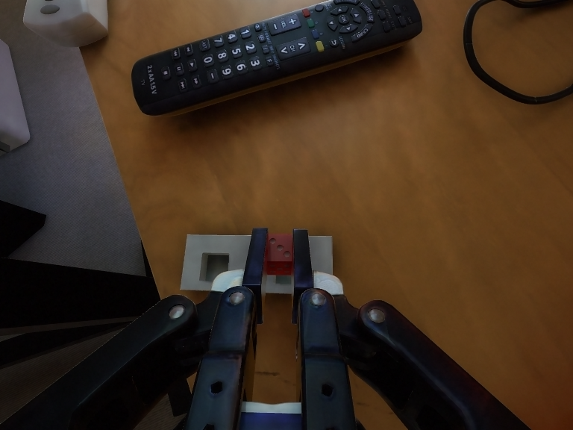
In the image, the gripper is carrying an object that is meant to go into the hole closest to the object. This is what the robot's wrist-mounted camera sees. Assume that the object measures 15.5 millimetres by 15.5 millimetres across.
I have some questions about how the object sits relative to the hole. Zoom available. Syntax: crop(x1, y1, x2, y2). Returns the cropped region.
crop(230, 210, 330, 310)
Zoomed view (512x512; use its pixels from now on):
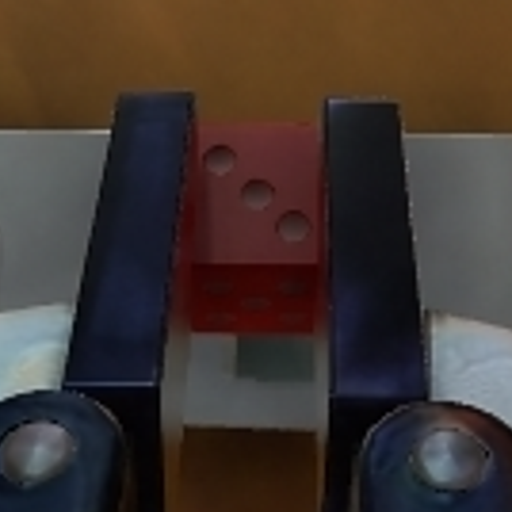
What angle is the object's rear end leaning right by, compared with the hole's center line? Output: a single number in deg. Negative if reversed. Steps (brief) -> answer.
Leading end at (258, 264)
10 mm back along its center line: (256, 219)
If it were straight, that would be at (243, 252)
The difference has a component of 12.6 px right
At about 10.44 px/mm, that's 12.6 / 10.44 = 1.2 mm
Its rear end leans asin(1.2 / 10) = 7° that way, so its leading end points left
Answer: 7
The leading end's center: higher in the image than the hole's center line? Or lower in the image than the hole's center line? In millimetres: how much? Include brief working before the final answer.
Leading end at (258, 264), hole at (299, 303)
Gap along the axis ≈ 20.2 mm
Pushed straight in, it lands at (283, 285)
Its miss has a component of 18.6 px up in the image
Scale that way ≈ 8.89 px/mm
Offset = 18.6 / 8.89 = 2.1 mm
Answer: 2.1 mm higher
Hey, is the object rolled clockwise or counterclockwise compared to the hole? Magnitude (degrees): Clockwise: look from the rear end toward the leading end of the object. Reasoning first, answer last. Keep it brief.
Across its leading end, its midline runs from (181, 264) to (334, 265)
Matched to the hole, that would run from (181, 260) to (334, 268)
So it's rolled about 3° counterclockwise
Answer: 3° counterclockwise
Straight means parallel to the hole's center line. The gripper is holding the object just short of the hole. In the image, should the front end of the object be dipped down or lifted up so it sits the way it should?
up
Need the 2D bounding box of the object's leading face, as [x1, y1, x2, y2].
[177, 195, 336, 337]
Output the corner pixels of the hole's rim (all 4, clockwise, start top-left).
(228, 226), (377, 228), (374, 383), (221, 379)
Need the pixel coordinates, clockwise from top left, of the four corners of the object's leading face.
(184, 195), (333, 196), (336, 337), (177, 336)
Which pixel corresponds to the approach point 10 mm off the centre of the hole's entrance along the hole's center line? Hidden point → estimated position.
(289, 295)
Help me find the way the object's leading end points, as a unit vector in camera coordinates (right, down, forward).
[-0.01, 0.57, 0.82]
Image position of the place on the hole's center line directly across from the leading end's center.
(276, 285)
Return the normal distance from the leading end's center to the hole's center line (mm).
2.8
